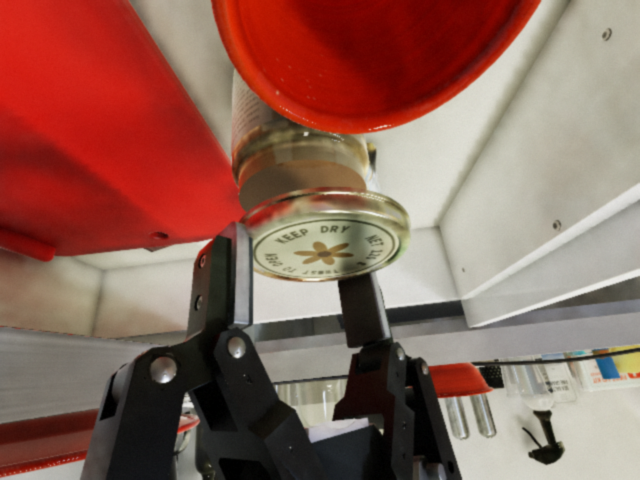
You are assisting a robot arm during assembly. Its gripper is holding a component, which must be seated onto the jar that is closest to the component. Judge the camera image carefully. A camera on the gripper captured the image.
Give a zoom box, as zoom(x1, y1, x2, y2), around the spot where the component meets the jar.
zoom(160, 0, 460, 300)
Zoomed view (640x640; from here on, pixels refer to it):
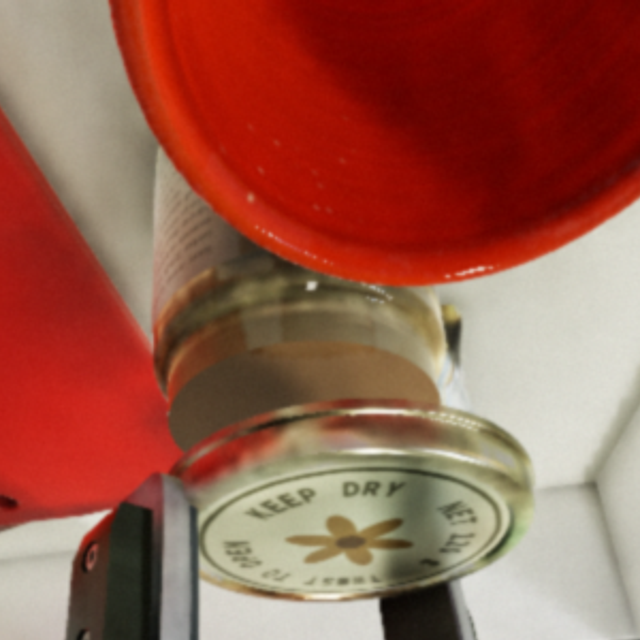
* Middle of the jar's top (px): [306, 425]
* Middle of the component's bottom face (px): [347, 505]
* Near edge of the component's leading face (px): [343, 397]
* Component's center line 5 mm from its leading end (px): [349, 527]
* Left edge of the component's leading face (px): [166, 518]
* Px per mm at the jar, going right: 4.0
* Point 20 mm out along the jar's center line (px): [313, 498]
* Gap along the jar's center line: 31.0 mm
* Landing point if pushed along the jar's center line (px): [333, 378]
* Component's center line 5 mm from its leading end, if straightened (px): [350, 528]
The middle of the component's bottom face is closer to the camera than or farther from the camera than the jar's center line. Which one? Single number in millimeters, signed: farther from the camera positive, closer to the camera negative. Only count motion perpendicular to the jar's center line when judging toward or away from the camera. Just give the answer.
-19.3
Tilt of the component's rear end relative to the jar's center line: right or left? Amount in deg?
Left, 1°
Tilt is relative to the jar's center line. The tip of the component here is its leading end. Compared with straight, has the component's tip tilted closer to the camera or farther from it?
Farther from the camera.
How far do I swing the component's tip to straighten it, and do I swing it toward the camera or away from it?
3°, toward the camera
